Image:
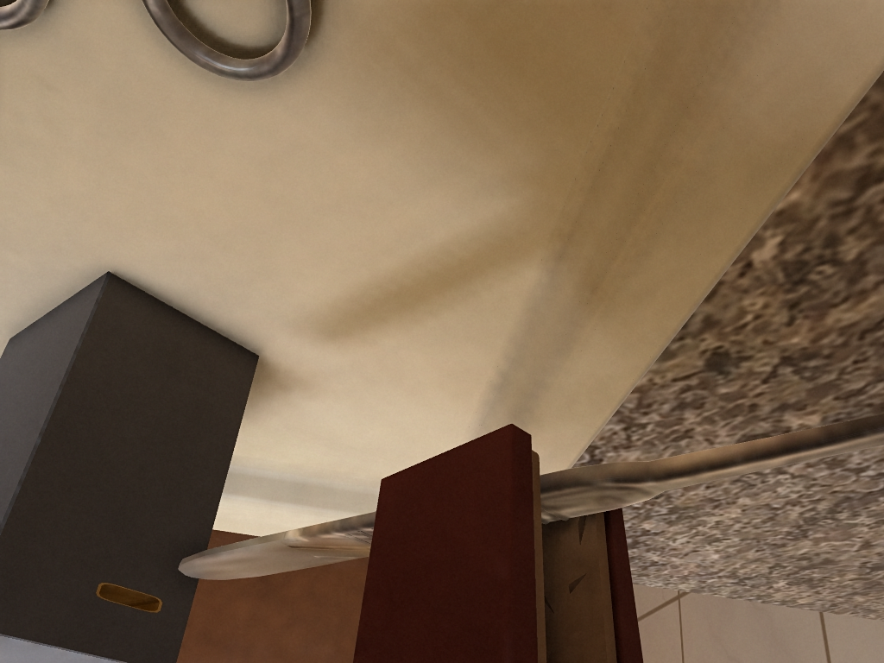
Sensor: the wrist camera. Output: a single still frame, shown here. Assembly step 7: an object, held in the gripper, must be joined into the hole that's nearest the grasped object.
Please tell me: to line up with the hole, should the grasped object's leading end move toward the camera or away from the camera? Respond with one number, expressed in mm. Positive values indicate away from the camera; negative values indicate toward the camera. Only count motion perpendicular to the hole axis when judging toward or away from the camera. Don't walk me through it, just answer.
-4.3

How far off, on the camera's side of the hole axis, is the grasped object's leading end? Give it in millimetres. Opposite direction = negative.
-4.3

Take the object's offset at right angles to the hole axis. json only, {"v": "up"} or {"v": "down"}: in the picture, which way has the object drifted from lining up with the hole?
{"v": "up"}

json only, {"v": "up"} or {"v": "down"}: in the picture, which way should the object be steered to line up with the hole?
{"v": "down"}

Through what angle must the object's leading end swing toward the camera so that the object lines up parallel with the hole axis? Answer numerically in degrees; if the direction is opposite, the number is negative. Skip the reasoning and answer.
3

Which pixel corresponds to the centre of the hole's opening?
(130, 598)

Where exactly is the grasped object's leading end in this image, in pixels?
(189, 572)

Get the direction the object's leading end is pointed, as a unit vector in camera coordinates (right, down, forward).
[-0.71, 0.30, 0.63]

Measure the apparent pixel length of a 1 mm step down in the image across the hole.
5.0

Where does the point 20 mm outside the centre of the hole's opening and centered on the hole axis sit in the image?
(183, 589)

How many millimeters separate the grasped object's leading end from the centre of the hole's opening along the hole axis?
15.4 mm

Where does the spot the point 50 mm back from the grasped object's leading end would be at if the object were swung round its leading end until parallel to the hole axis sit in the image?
(361, 540)

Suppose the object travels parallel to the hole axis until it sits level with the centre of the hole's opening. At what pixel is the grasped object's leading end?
(148, 579)

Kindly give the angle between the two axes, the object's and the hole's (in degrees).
3°
